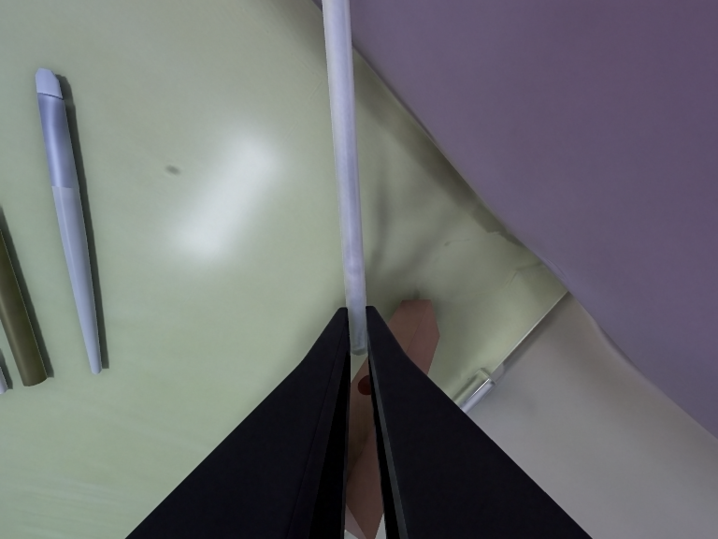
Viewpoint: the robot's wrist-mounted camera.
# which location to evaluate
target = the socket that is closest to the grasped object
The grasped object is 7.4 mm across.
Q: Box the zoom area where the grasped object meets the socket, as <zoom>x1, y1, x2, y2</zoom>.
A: <zoom>280, 260, 450, 430</zoom>
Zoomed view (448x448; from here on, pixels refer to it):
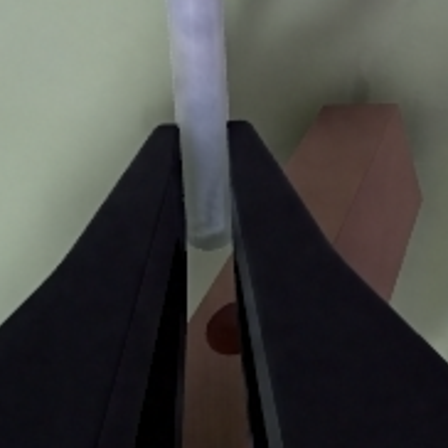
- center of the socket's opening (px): (237, 326)
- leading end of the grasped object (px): (210, 241)
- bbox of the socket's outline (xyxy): [205, 299, 269, 355]
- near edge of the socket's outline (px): (247, 351)
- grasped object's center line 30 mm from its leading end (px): (197, 48)
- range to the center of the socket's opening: 11.1 cm
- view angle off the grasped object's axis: 56°
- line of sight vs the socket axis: 46°
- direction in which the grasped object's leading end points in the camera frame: [0.06, 0.97, 0.25]
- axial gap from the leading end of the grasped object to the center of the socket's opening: 20 mm
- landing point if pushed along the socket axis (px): (251, 340)

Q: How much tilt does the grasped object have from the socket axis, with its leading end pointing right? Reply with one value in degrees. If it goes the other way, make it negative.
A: -16

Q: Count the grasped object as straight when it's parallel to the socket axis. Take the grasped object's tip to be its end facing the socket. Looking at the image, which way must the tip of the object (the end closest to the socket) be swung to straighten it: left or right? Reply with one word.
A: right

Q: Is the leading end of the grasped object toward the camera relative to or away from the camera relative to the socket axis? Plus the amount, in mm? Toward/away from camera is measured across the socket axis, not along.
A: toward, 4 mm
